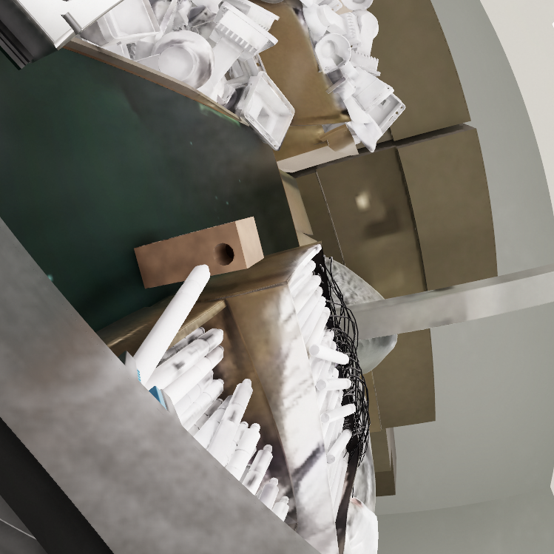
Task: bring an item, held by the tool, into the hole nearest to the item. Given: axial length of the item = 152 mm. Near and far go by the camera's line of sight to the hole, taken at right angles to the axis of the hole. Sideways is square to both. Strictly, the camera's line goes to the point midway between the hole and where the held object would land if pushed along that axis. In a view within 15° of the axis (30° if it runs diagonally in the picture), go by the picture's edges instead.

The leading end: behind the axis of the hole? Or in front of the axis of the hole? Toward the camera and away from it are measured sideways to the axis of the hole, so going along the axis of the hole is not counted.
Behind
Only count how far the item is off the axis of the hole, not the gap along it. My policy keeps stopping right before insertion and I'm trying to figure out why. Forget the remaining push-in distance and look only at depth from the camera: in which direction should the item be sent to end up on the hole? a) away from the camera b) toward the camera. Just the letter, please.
b
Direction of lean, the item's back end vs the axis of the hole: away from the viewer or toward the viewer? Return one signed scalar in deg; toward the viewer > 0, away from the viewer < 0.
1.5
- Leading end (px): (204, 268)
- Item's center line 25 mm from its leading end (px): (193, 286)
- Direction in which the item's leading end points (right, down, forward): [0.32, -0.43, 0.85]
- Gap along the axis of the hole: 24.4 mm
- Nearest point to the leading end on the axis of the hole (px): (209, 260)
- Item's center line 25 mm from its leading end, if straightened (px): (187, 276)
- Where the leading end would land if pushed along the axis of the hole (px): (219, 261)
